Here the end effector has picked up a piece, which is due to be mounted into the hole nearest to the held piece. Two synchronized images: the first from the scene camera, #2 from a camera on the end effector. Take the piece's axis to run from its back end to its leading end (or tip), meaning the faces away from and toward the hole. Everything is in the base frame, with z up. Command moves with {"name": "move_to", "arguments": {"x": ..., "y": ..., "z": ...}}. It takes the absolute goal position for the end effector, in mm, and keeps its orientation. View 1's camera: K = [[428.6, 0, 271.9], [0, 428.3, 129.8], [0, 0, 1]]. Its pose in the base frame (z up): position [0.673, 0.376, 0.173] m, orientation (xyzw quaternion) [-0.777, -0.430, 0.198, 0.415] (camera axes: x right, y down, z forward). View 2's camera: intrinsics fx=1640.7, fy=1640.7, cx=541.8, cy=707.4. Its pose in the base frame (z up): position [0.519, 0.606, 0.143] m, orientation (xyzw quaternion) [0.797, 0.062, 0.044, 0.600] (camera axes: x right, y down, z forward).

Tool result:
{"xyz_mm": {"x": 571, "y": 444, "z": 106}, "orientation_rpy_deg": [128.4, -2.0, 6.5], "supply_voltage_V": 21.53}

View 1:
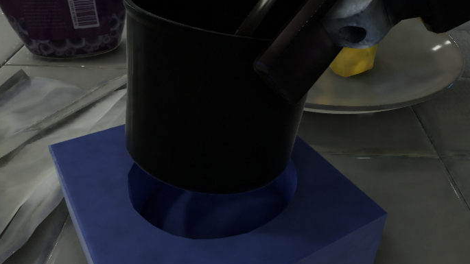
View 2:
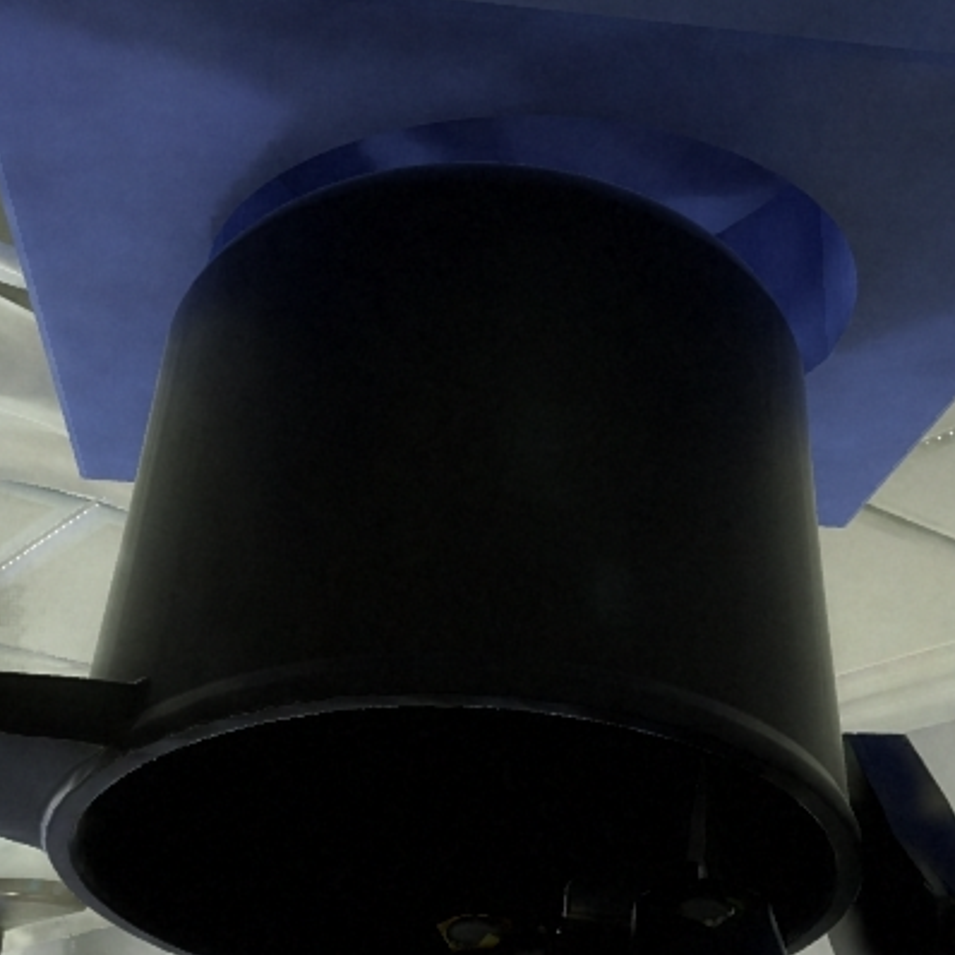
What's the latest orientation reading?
[128.4, -2.0, 6.5]

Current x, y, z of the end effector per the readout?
{"x": 571, "y": 444, "z": 106}

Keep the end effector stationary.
{"name": "move_to", "arguments": {"x": 571, "y": 444, "z": 106}}

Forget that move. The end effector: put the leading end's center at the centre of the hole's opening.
{"name": "move_to", "arguments": {"x": 576, "y": 444, "z": 97}}
